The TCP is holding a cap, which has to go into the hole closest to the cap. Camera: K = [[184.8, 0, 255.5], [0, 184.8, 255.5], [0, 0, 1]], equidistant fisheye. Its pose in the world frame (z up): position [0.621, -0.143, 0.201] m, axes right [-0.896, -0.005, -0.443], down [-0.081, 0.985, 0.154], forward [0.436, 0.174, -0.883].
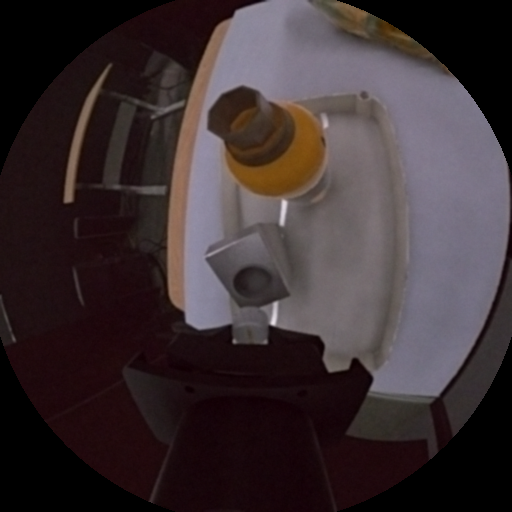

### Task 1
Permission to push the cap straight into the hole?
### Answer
No. Move the cap 2.4 mm right and 22.8 mm towards the camera. Then slide it straight in.

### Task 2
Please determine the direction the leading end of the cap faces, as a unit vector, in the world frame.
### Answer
[0.42, -0.30, -0.85]

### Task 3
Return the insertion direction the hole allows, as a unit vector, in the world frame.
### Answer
[0.44, -0.30, -0.84]

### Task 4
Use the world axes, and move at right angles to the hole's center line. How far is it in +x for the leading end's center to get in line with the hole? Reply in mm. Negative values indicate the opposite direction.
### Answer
-5.2

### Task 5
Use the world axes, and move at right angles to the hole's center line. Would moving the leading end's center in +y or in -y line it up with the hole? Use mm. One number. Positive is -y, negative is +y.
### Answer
21.7
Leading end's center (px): [250, 318]
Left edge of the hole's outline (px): [233, 283]
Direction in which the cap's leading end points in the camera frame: [0.00, -0.46, 0.89]
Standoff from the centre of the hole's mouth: 22.4 mm
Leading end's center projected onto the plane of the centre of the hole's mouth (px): [250, 302]
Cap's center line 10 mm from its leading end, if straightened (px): [250, 327]
